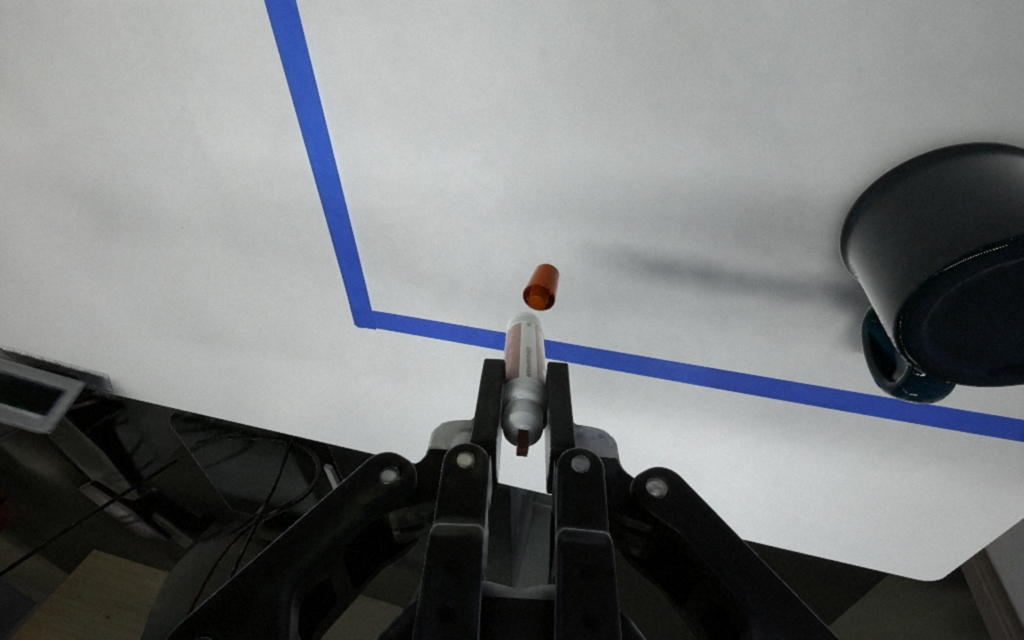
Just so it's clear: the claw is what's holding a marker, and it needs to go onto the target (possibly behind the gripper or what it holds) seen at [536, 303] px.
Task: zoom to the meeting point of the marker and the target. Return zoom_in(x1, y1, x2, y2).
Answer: zoom_in(460, 220, 630, 390)
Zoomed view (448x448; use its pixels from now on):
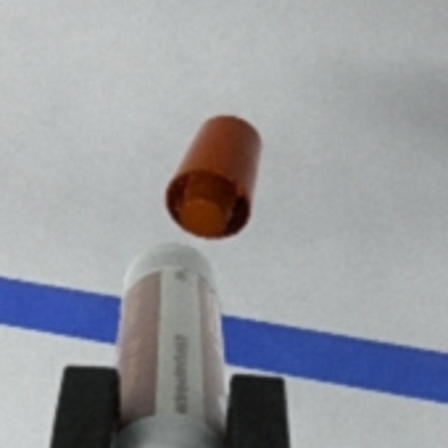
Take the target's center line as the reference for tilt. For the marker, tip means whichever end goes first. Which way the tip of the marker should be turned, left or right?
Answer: It should be turned to the right.
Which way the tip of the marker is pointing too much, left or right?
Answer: It points too much to the left.
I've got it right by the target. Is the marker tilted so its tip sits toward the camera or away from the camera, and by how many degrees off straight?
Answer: Tip away from the camera, 27°
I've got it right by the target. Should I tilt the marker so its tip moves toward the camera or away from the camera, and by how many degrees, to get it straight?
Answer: Tip toward the camera, 27°
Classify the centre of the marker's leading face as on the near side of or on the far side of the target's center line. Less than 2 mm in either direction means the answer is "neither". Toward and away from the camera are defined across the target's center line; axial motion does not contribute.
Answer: Near side
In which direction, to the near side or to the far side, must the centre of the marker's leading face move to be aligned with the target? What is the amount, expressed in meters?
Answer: 0.0033 m to the far side
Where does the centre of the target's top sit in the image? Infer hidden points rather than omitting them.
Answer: (202, 220)
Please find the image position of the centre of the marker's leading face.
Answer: (171, 287)
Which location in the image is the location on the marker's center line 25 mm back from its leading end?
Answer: (170, 331)
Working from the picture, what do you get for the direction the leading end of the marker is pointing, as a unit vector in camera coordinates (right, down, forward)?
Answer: [0.03, -0.28, 0.96]
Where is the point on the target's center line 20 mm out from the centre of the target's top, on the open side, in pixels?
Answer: (179, 283)
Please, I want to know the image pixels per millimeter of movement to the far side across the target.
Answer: 3.8
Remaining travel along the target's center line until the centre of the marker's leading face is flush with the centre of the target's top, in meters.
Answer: 0.0252 m
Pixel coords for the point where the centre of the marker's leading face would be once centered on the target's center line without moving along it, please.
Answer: (173, 301)
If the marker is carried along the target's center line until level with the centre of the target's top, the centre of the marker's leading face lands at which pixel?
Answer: (200, 206)
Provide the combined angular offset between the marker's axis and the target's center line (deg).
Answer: 27
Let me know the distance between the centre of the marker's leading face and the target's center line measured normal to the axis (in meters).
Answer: 0.0035
